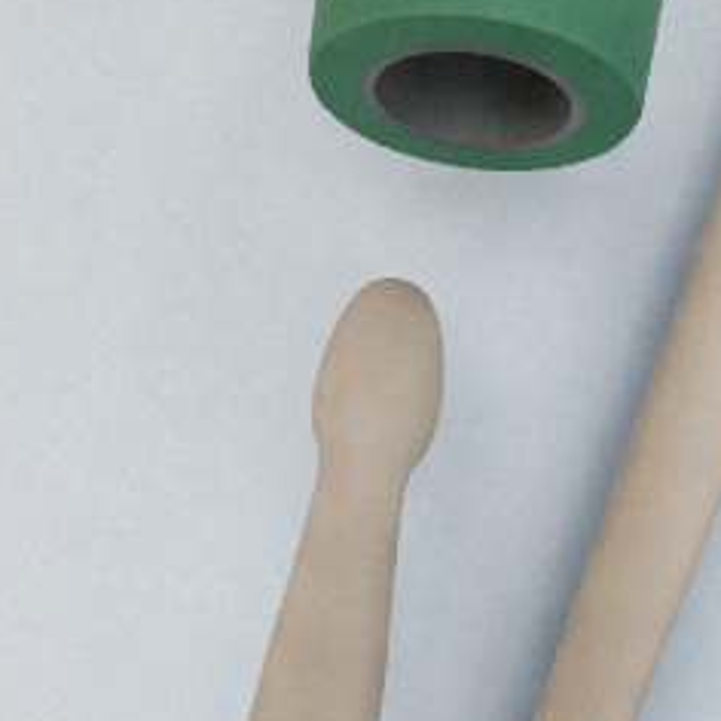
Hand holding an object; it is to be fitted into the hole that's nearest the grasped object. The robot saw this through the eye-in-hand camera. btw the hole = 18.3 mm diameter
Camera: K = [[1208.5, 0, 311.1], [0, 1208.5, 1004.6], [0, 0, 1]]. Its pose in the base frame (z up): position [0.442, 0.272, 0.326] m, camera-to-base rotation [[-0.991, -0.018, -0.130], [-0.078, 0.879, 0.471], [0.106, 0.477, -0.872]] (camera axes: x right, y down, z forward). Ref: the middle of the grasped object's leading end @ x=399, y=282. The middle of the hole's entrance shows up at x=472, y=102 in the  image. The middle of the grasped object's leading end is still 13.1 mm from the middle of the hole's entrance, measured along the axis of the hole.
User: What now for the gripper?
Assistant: Swing the object's rear end 3 deg right, pivoting on its leading end. Move the object 4.3 mm right and 8.1 mm toward the camera. Then guide it straight in.
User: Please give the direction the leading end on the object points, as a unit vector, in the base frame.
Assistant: [-0.14, -0.97, -0.21]
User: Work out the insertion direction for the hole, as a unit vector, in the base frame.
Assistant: [-0.09, -0.98, -0.20]
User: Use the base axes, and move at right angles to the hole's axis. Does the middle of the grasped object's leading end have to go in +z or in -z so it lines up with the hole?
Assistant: +z
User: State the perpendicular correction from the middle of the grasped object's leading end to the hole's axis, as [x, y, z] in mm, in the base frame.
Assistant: [-2.9, -1.5, 8.6]
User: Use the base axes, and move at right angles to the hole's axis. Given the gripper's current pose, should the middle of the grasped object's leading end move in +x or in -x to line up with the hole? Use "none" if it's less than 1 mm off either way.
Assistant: -x
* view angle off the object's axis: 74 deg
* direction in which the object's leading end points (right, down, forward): [0.19, -0.95, -0.26]
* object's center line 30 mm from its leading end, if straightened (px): x=354, y=593
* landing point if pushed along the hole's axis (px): x=421, y=133
